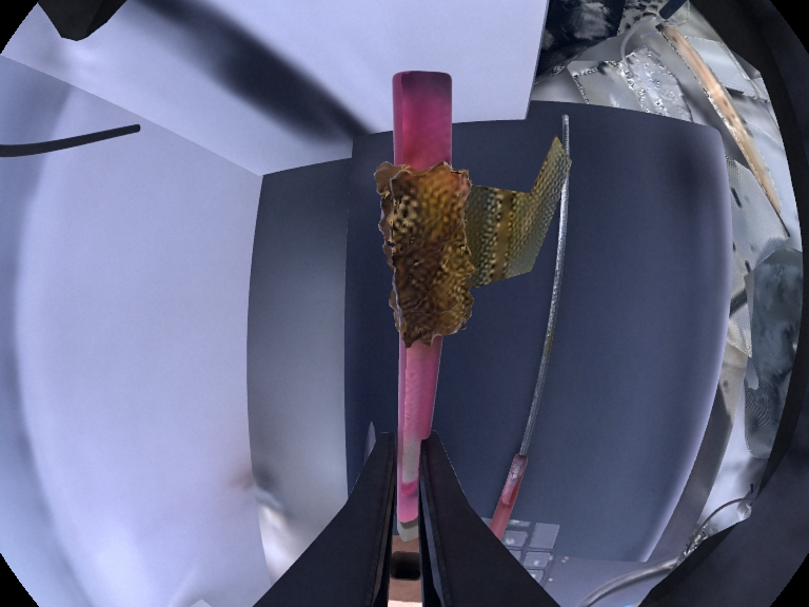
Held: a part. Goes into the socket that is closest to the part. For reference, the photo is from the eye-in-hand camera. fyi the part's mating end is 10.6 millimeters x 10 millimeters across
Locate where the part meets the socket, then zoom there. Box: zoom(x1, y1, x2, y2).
zoom(330, 467, 470, 607)
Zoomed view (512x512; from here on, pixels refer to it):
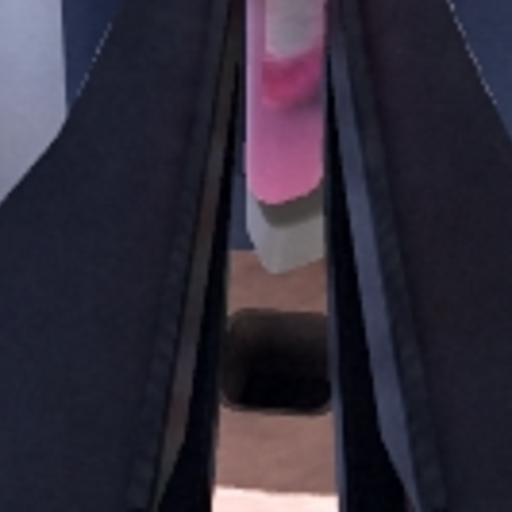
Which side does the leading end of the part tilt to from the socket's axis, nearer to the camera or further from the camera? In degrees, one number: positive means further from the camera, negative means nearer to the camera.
5
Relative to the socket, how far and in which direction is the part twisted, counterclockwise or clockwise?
It's twisted 27° counterclockwise.
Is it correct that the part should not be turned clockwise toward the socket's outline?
No
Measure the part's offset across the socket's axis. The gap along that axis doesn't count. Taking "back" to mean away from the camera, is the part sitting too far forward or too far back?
too far back
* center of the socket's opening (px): (278, 361)
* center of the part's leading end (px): (289, 237)
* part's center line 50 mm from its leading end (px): (301, 101)
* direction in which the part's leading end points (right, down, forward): [-0.02, 0.84, 0.54]
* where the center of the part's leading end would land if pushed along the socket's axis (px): (292, 275)
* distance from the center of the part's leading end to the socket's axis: 14.8 mm
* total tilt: 6°
